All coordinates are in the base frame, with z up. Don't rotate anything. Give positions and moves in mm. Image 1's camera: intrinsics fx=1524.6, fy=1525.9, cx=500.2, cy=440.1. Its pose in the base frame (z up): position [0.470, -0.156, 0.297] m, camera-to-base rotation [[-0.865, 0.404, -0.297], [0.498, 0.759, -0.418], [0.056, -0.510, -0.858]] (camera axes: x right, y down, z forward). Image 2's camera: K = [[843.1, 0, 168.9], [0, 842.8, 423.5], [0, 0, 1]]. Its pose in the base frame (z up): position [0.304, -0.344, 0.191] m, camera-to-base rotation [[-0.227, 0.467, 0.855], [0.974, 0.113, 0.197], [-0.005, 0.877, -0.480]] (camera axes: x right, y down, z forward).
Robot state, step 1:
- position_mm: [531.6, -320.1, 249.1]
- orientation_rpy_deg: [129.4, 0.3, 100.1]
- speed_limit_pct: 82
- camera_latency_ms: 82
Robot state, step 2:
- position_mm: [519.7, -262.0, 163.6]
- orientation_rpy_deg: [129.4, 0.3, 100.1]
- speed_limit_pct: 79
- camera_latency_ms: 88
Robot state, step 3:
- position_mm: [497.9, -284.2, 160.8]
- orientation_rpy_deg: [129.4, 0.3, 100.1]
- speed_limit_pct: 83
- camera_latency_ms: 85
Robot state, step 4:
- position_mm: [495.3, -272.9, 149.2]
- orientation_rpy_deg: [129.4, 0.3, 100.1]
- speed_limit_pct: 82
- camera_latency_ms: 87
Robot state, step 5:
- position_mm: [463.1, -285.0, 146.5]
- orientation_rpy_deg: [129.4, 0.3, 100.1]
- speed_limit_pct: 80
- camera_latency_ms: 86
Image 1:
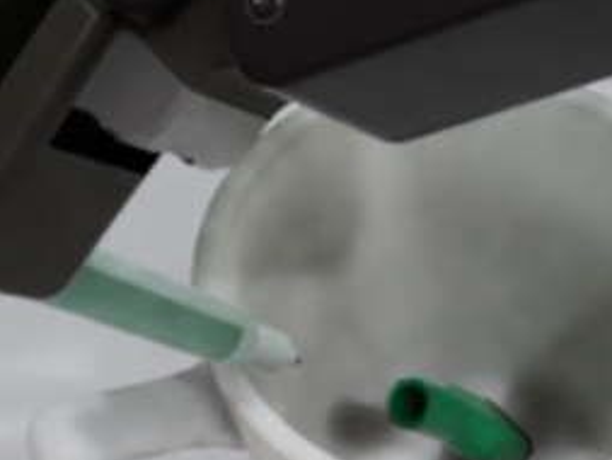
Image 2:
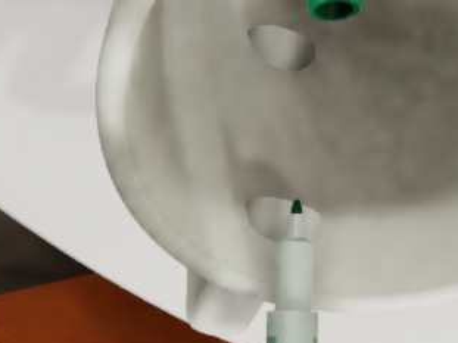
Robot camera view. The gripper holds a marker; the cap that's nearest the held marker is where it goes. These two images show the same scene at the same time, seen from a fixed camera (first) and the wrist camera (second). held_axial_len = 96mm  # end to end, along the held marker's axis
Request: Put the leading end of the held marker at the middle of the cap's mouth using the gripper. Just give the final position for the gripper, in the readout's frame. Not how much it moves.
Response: [442.0, -283.7, 118.9]
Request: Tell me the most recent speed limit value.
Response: 80%
